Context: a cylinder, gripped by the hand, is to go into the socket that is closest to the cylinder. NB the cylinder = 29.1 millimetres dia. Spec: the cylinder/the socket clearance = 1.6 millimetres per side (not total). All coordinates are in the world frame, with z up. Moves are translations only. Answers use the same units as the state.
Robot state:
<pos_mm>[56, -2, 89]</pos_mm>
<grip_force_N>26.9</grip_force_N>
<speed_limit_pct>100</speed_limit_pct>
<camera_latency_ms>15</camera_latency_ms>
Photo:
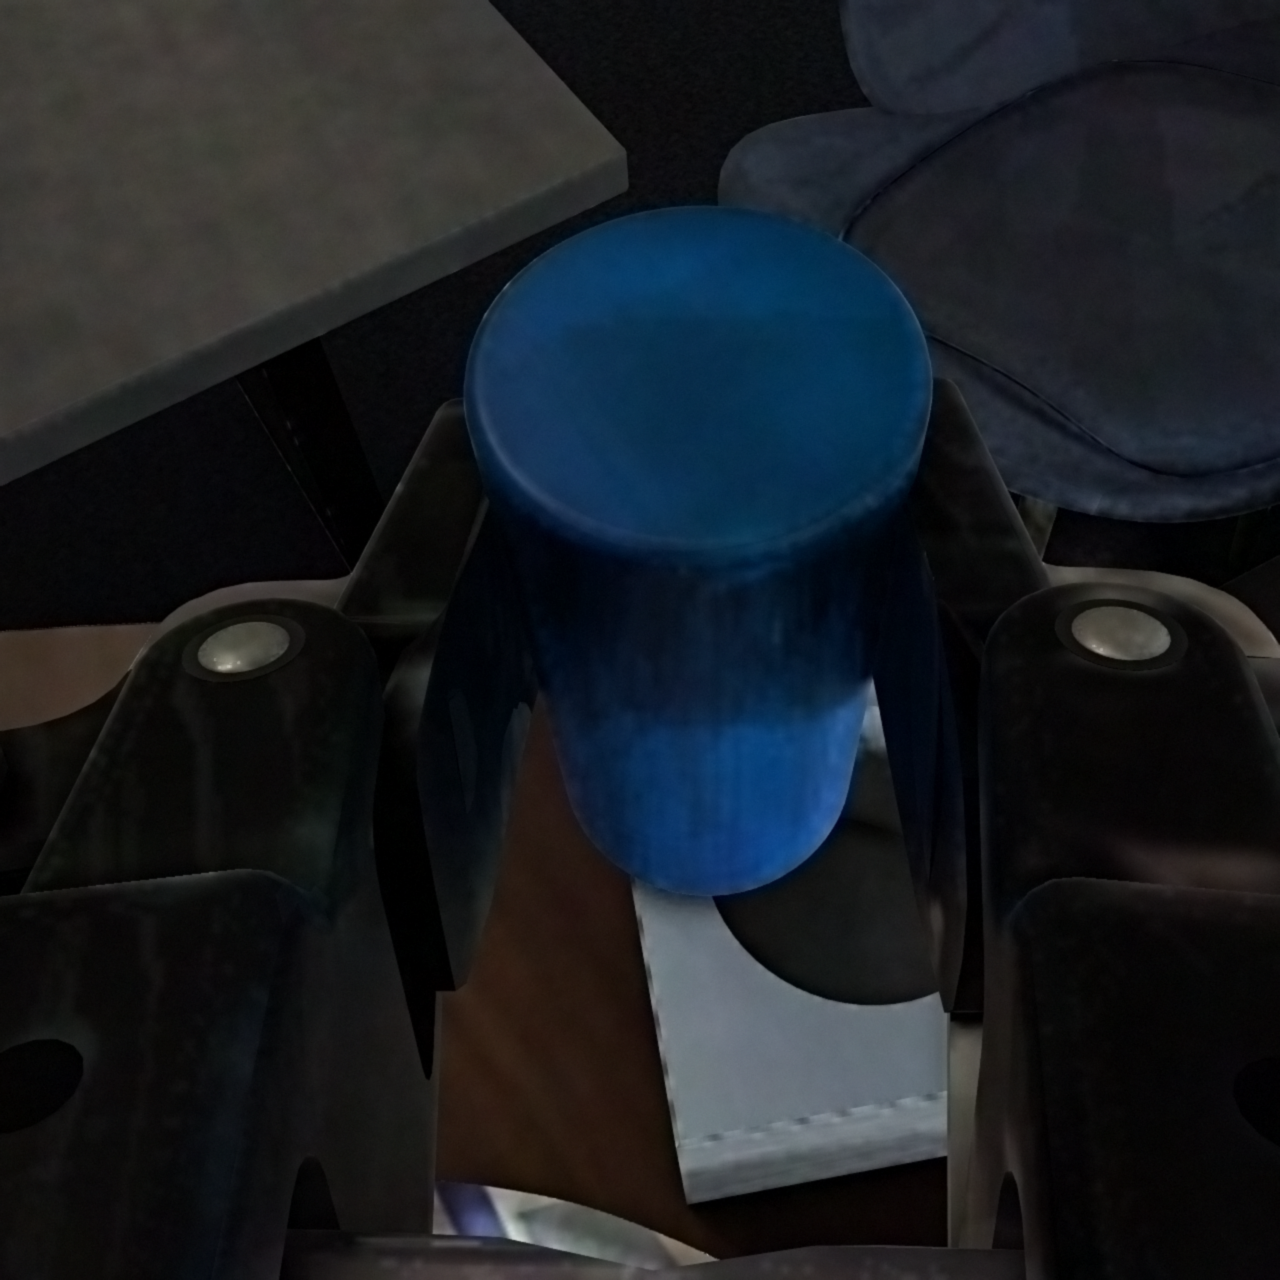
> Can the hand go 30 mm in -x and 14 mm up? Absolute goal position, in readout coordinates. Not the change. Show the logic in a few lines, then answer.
Now at [56, -2, 89]
Move by [-30, 0, 14]
x: 56 - 30 = 26
y: -2 + 0 = -2
z: 89 + 14 = 103
Answer: [26, -2, 103]
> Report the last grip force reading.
26.9 N
